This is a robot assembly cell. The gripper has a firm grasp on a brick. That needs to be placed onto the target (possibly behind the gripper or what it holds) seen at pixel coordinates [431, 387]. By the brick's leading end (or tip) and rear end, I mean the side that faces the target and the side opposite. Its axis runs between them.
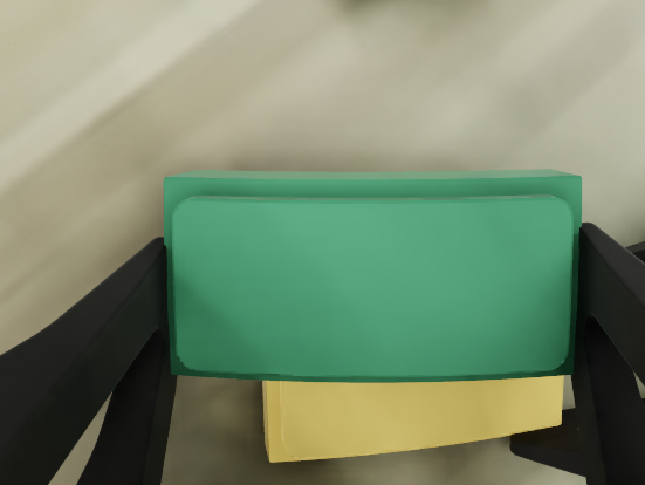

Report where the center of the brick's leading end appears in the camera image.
(372, 261)
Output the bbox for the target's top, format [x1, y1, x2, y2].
[279, 306, 567, 461]
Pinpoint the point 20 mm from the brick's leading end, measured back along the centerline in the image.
(372, 286)
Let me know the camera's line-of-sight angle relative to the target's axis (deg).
27°
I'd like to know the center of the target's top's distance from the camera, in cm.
14.8 cm
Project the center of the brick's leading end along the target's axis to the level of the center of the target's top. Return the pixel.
(362, 253)
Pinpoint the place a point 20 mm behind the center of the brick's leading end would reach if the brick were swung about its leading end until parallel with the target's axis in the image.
(403, 283)
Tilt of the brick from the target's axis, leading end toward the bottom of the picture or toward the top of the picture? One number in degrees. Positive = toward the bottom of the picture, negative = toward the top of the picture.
-1
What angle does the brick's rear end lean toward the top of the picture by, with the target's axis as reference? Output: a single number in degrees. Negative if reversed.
-1
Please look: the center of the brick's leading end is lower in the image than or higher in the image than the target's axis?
Higher
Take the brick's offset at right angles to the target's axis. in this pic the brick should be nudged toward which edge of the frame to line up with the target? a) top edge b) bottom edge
b
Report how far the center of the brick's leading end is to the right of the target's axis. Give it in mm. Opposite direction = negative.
-14
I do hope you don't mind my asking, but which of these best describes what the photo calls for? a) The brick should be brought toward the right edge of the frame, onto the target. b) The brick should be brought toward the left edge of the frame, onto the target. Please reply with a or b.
a
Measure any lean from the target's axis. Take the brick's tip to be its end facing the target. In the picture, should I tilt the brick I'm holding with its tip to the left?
Yes
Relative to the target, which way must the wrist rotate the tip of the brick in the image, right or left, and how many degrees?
Left, 13 degrees
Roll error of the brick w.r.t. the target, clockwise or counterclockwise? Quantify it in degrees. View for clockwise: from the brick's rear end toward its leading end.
Clockwise, 1°
